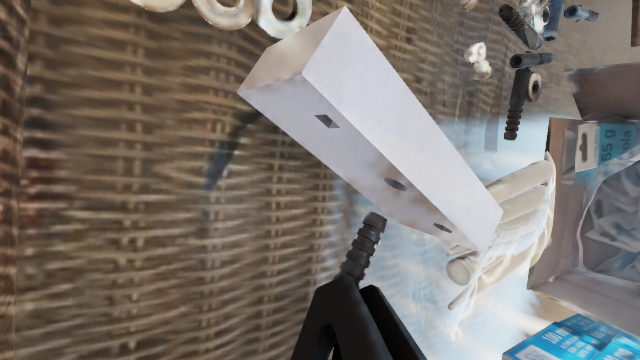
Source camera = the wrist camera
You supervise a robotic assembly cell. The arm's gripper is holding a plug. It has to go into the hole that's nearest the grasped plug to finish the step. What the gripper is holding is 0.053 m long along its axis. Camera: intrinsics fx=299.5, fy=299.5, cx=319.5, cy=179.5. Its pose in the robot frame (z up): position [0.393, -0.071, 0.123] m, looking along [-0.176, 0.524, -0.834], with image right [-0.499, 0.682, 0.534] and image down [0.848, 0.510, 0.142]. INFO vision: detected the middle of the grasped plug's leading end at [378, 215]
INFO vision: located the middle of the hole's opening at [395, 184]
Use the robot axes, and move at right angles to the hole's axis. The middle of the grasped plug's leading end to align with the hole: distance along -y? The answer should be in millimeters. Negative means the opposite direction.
-1
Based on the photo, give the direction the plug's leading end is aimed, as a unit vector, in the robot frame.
[-1.00, -0.02, -0.05]
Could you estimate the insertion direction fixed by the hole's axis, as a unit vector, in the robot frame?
[-1.00, 0.00, 0.00]
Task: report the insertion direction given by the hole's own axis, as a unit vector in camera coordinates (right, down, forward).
[0.50, -0.85, 0.18]
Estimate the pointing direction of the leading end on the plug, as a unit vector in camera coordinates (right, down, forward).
[0.46, -0.86, 0.21]
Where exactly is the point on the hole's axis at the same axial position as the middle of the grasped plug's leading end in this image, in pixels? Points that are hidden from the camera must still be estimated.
[378, 216]
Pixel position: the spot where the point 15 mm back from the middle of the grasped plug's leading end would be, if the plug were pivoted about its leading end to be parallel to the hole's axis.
[359, 251]
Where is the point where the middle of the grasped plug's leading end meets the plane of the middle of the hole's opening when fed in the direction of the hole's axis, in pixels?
[396, 183]
